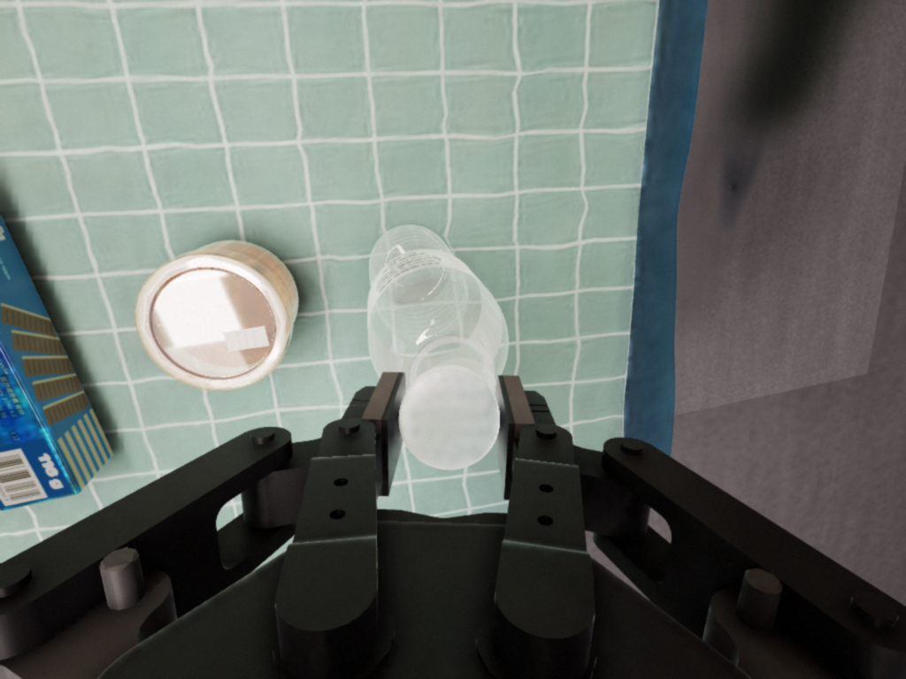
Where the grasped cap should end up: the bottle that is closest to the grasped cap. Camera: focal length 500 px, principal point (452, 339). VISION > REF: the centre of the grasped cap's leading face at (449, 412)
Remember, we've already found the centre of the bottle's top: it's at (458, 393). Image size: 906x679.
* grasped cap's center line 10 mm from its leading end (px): (449, 418)
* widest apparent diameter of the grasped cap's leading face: 96 px
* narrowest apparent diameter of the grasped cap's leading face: 94 px
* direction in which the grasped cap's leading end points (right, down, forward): [0.00, -0.03, 1.00]
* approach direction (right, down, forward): [-0.16, -0.34, 0.93]
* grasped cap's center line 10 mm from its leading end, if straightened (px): (454, 428)
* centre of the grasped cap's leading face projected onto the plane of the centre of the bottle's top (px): (446, 400)
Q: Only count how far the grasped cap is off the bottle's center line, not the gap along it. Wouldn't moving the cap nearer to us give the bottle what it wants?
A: Yes
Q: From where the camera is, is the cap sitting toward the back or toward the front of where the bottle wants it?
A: back
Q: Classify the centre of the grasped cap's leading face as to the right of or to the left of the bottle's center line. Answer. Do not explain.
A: left
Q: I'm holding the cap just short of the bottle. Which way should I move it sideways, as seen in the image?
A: Right.
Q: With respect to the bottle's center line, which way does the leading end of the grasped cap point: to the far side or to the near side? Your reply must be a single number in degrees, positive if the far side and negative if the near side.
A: 20
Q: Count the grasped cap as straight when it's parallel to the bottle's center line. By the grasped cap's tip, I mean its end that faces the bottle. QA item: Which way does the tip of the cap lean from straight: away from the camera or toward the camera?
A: The tip leans 20° away from the camera.
